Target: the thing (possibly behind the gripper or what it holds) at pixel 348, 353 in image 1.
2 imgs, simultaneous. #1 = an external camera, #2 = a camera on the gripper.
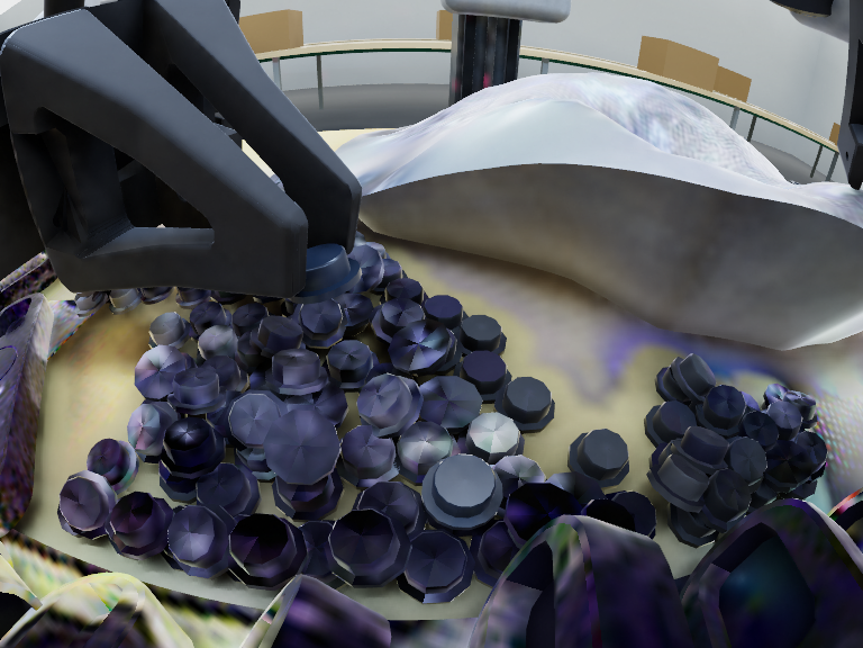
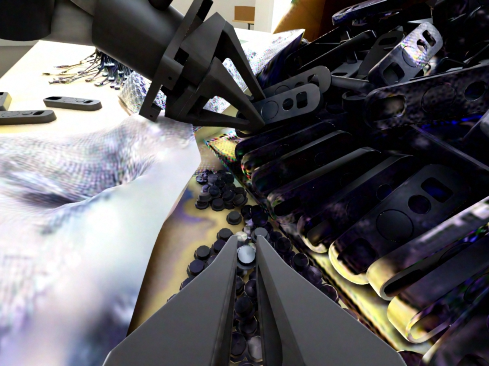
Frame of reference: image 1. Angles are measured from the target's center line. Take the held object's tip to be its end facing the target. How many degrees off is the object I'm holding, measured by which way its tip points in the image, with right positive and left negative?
9°
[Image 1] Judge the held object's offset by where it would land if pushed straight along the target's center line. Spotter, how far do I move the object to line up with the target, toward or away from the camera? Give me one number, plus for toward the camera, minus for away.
-5.4 mm
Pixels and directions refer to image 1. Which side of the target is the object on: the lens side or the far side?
the lens side
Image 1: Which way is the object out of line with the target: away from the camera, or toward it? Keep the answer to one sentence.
It is out of line toward the camera.
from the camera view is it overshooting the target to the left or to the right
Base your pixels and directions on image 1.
to the left
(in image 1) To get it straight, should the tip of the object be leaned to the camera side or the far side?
Lean it 9° to the far side.
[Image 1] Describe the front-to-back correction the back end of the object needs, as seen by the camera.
Leaning toward the camera
